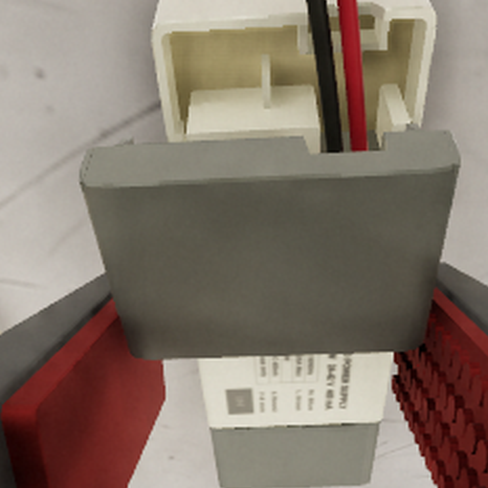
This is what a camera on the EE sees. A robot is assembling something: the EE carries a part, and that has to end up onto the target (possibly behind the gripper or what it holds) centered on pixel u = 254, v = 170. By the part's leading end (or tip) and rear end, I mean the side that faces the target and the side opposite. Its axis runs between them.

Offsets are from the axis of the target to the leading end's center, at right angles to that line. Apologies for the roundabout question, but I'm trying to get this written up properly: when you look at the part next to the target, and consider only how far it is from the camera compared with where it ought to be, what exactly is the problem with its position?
It's too close to the camera
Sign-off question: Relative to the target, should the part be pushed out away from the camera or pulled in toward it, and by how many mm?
Out away from the camera, 3.1 mm
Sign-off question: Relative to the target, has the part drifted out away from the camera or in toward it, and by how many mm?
In toward the camera, 3.1 mm
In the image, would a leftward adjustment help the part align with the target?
Yes
